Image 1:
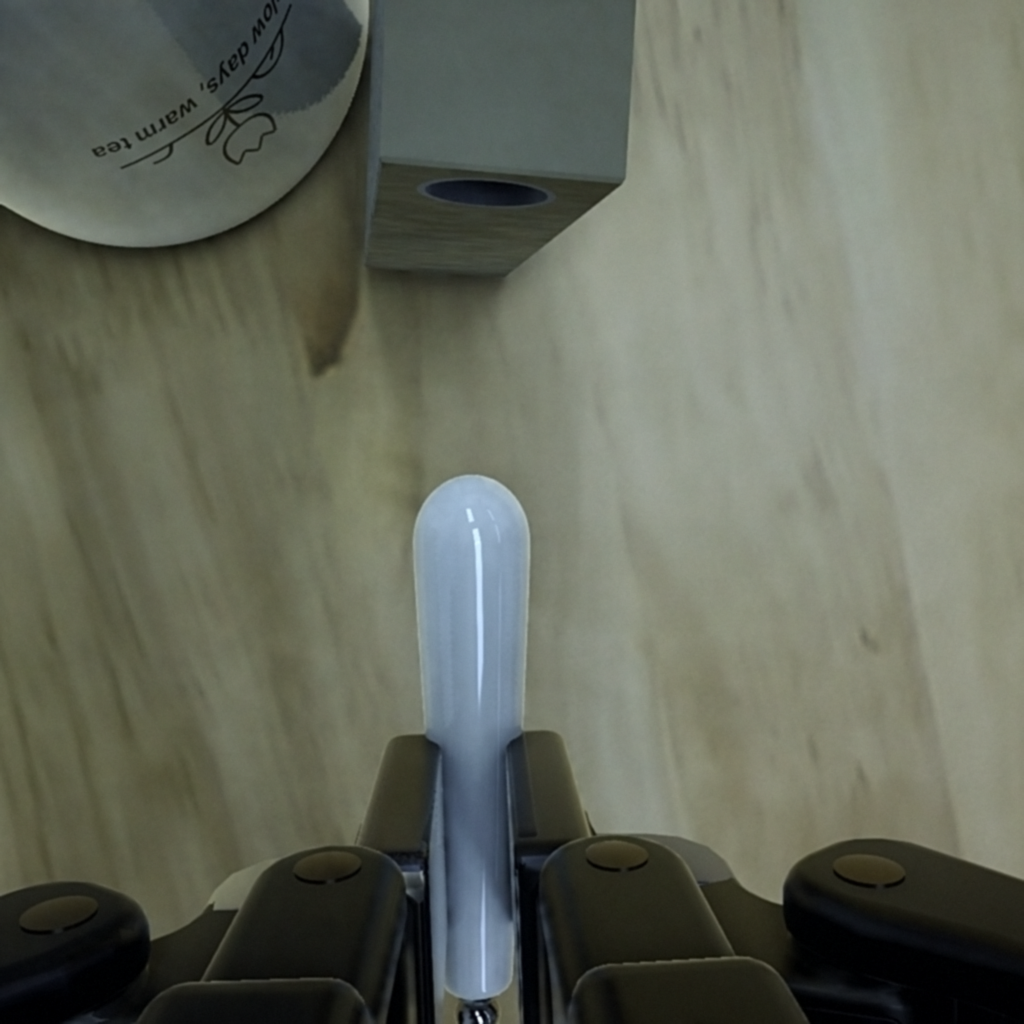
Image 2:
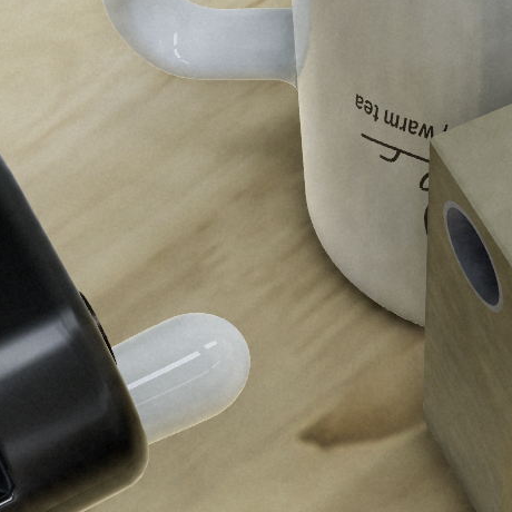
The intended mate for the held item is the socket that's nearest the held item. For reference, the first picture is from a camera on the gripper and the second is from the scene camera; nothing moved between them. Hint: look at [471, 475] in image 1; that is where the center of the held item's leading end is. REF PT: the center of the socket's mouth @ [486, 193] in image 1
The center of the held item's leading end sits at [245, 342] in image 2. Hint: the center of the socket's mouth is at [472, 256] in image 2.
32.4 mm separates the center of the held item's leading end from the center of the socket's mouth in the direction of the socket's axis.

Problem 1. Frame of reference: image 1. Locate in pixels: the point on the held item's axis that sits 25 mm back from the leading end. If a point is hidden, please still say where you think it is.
[473, 688]
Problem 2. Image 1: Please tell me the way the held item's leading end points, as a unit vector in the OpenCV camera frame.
[-0.01, -1.00, -0.05]
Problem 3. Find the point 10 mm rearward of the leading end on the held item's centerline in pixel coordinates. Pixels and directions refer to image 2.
[173, 375]
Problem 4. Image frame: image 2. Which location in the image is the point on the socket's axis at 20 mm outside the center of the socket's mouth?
[335, 316]
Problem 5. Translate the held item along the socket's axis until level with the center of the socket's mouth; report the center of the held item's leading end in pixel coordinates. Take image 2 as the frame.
[471, 243]
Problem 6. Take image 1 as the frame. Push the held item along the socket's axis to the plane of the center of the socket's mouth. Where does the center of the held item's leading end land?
[484, 189]
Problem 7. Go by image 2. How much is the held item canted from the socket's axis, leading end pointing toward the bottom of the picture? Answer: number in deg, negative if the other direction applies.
-1
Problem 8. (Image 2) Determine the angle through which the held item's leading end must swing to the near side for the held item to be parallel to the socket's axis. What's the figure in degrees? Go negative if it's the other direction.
4
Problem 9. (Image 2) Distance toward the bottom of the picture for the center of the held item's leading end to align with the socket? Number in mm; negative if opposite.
1.6
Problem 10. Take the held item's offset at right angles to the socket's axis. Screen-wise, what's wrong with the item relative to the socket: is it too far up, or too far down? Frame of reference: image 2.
It's too far up on the screen.
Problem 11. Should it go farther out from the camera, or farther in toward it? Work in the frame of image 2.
Farther out from the camera, 1.8 mm.
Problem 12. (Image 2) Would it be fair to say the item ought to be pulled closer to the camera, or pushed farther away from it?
pushed
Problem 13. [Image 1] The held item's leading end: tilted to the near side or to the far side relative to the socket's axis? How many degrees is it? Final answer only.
3° to the far side
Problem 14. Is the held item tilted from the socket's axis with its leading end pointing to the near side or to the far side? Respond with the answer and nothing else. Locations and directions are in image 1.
far side
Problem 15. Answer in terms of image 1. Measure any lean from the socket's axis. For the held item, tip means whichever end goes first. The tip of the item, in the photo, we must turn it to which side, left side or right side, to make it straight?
right
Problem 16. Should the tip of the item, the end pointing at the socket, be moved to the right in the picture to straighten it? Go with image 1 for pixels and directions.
Yes
